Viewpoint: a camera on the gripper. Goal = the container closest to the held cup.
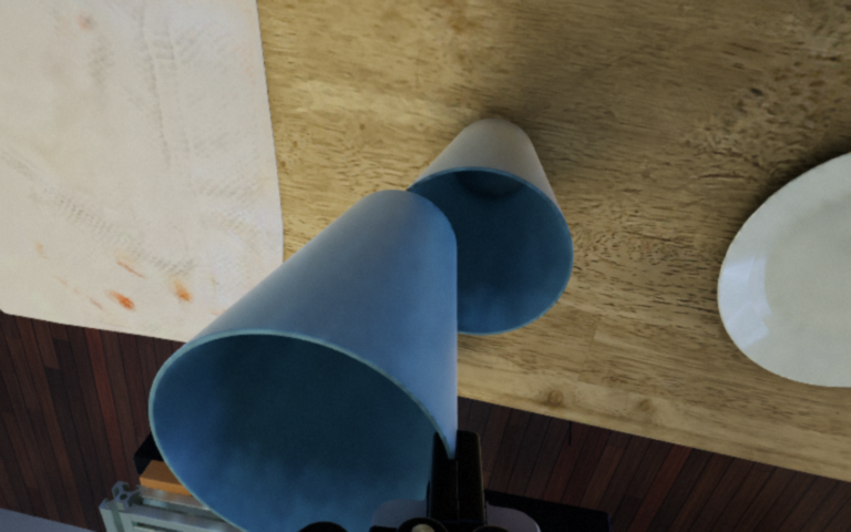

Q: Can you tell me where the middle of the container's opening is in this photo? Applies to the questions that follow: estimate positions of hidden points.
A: (474, 258)

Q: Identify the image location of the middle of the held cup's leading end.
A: (399, 241)

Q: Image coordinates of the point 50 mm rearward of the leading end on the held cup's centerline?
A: (370, 302)

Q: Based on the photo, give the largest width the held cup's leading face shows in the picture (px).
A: 115 px

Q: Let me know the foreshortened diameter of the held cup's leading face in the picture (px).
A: 98 px

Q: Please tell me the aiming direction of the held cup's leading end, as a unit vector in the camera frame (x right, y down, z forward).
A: [0.18, -0.50, 0.84]

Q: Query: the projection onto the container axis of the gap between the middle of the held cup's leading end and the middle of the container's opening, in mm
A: 1.4 mm

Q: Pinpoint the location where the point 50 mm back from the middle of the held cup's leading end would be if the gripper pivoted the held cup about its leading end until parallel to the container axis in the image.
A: (373, 303)

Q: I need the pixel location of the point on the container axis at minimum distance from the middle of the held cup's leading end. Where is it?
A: (473, 259)

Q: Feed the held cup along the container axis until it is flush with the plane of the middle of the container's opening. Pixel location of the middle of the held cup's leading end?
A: (400, 240)
